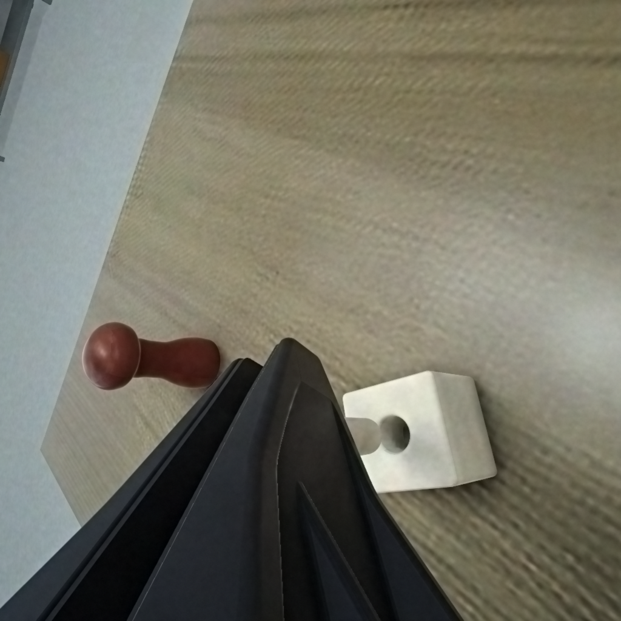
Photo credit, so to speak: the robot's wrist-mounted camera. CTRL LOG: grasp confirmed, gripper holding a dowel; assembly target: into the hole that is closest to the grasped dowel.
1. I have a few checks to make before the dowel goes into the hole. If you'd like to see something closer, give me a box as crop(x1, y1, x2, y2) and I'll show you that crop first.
crop(320, 360, 440, 480)
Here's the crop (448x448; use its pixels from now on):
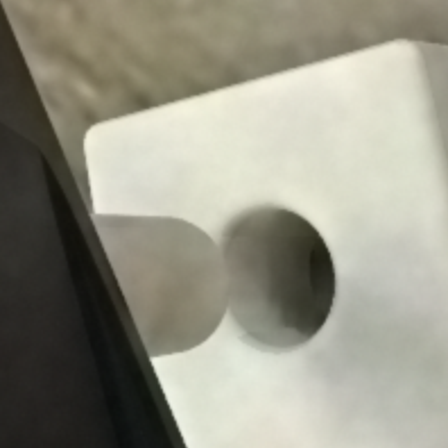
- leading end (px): (167, 284)
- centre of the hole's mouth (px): (268, 278)
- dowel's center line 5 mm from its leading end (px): (144, 286)
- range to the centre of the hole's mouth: 13.7 cm
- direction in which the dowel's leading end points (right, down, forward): [0.40, 0.21, 0.89]

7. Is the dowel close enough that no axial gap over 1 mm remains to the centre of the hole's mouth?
no
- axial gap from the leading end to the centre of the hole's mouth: 1.23 cm
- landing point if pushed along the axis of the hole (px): (265, 279)
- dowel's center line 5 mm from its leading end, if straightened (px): (124, 286)

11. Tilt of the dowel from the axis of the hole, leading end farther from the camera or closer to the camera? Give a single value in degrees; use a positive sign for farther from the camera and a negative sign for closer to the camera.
17.0

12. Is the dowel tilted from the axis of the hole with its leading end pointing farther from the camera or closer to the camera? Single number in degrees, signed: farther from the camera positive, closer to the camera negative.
17.0
